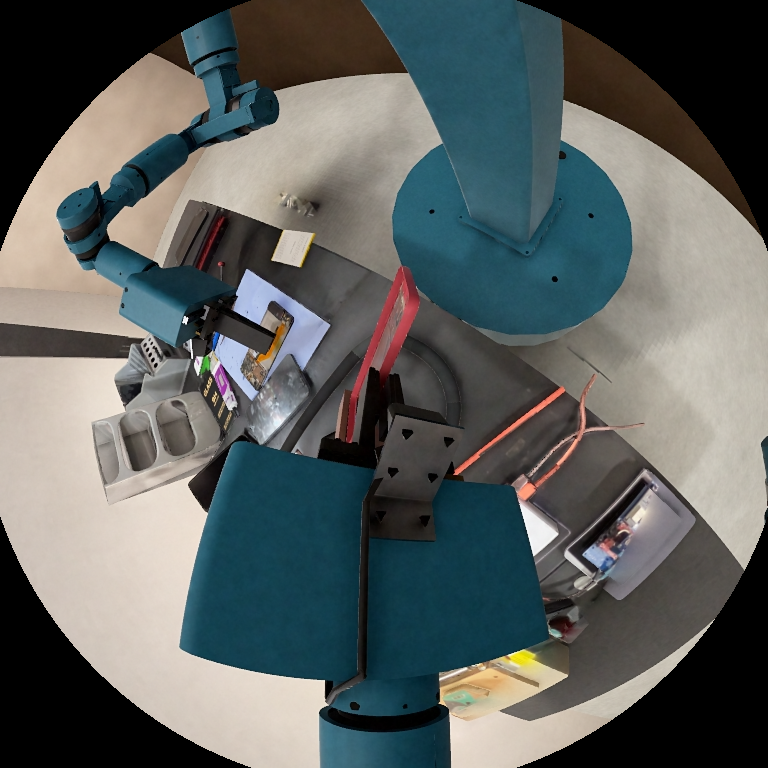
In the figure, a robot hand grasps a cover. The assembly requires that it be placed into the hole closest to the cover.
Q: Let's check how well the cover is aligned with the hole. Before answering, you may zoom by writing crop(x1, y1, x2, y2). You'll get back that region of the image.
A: crop(210, 240, 550, 580)
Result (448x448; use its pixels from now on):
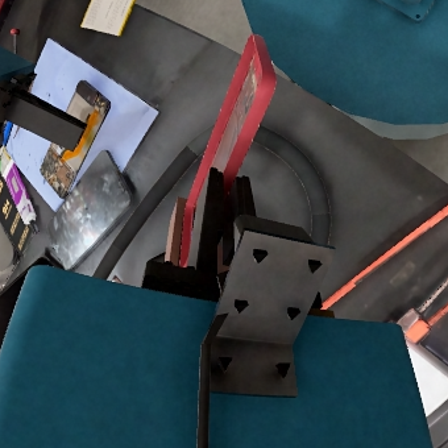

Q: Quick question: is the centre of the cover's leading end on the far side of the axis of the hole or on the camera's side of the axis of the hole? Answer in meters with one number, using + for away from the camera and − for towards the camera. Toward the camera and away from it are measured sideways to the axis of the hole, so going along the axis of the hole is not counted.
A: 0.0042

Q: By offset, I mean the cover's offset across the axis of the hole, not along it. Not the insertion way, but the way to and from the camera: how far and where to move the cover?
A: 4.2 mm closer to the camera

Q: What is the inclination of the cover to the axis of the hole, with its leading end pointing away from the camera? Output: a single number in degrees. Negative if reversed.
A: -1.2

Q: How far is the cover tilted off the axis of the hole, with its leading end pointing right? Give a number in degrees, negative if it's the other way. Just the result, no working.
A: -0.5

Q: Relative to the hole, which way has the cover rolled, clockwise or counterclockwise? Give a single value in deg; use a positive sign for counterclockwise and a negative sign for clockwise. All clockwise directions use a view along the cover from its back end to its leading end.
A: 0.6

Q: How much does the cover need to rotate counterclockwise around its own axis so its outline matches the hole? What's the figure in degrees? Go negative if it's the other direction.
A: -0.6

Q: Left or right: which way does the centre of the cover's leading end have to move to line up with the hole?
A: Right

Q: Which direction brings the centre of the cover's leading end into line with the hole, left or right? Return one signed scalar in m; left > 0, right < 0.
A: -0.0037

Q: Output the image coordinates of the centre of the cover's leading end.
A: (186, 242)

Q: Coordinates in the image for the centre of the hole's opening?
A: (186, 256)

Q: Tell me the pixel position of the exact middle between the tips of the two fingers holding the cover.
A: (222, 189)

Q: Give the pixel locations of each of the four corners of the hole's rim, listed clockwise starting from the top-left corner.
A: (183, 218), (195, 221), (189, 300), (175, 297)

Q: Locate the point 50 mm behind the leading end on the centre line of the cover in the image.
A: (205, 194)

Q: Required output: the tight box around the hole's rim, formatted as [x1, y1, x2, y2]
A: [175, 218, 195, 300]

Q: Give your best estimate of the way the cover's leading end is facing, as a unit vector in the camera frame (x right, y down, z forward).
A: [-0.33, 0.72, 0.61]

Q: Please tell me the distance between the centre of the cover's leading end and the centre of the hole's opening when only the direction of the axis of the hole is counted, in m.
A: 0.0104 m

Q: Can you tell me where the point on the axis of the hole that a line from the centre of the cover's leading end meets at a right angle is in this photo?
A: (189, 248)

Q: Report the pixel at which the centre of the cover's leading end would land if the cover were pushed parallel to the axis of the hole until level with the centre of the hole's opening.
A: (183, 250)
